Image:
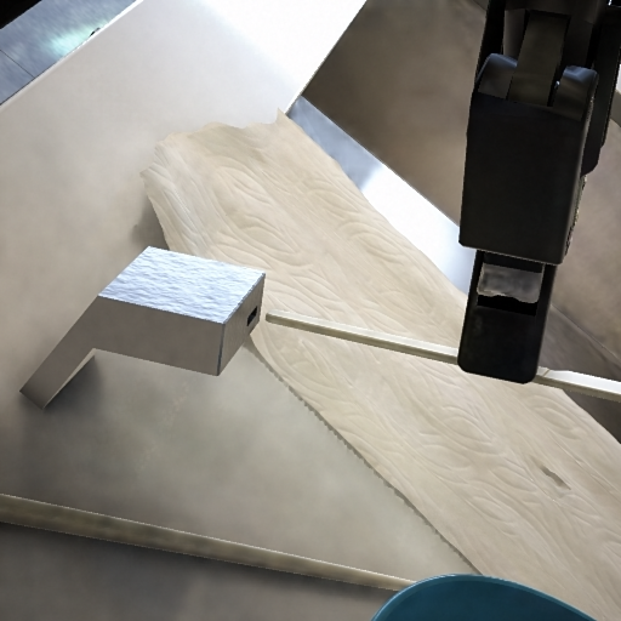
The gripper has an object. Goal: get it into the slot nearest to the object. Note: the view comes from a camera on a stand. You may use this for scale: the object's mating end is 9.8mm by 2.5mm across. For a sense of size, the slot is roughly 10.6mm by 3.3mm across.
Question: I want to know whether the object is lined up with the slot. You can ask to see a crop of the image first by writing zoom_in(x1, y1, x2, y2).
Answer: zoom_in(220, 260, 380, 420)
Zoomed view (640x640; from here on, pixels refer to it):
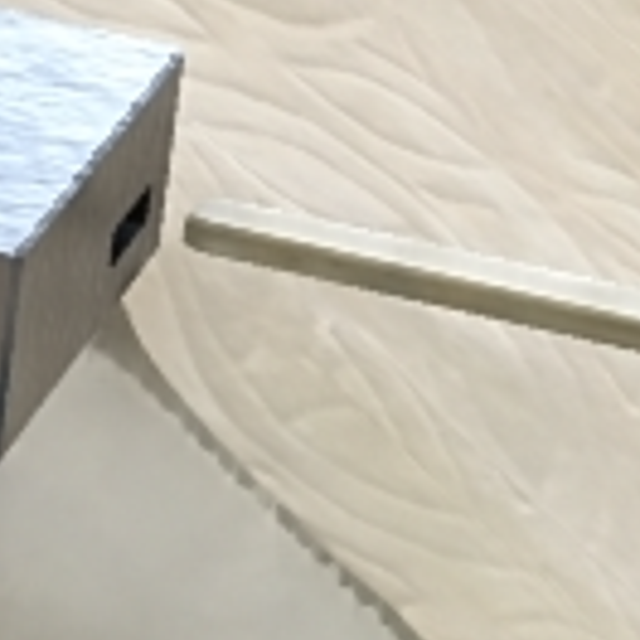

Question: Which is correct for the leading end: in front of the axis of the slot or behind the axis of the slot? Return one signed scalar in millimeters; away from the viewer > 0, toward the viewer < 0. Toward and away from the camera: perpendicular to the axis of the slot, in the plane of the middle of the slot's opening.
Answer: 3

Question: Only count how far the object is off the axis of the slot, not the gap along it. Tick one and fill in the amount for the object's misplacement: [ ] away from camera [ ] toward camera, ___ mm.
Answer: Away from camera, 3 mm

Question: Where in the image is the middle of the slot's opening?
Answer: (130, 226)

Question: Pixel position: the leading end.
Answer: (190, 220)

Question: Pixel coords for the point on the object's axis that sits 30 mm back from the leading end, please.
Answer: (588, 309)

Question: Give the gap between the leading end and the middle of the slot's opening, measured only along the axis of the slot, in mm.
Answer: 4 mm

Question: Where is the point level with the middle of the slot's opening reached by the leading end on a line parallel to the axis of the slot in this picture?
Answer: (143, 210)

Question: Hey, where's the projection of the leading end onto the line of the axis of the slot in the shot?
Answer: (177, 236)

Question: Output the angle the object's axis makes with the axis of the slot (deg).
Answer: 0 degrees

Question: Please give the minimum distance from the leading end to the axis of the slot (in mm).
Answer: 4 mm
